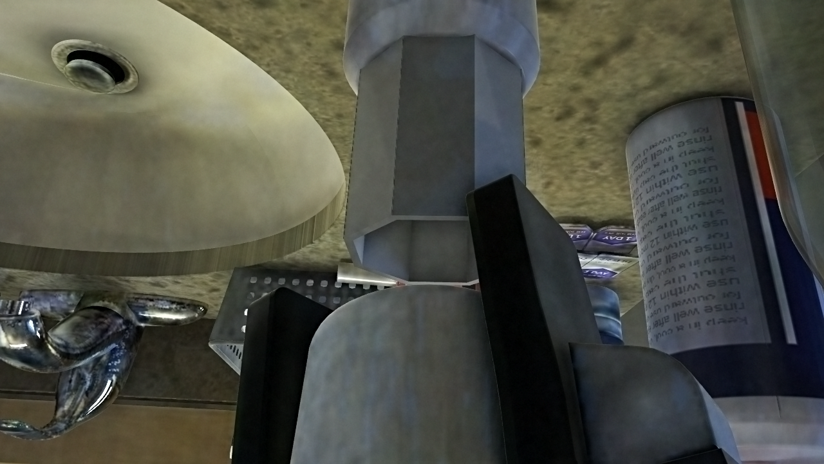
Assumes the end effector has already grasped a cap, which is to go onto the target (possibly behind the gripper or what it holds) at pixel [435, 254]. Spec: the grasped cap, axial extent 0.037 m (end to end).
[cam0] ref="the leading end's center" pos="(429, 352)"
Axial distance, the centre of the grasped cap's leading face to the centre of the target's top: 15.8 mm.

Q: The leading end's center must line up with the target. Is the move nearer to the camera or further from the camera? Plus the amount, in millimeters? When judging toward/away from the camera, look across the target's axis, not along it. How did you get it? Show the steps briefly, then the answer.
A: Leading end at (429, 352), target at (435, 254)
Gap along the axis ≈ 15.8 mm
Pushed straight on, it lands at (432, 255)
Its miss has a component of 0.4 px further from the camera
Scale that way ≈ 2.42 px/mm
Offset = 0.4 / 2.42 = 0.2 mm
So: Nearer, 0.2 mm
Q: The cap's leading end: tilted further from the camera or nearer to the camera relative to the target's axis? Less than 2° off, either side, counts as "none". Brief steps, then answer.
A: If it were straight, the cap would be seen about 76° from end-on
It's seen about 56° from end-on
Its rear end leans 76 - 56 = 20° nearer to the camera, so its leading end points further from the camera
So: Further
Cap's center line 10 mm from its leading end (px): (427, 413)
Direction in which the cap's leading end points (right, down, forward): [0.05, -0.70, 0.71]
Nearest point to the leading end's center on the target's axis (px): (432, 352)
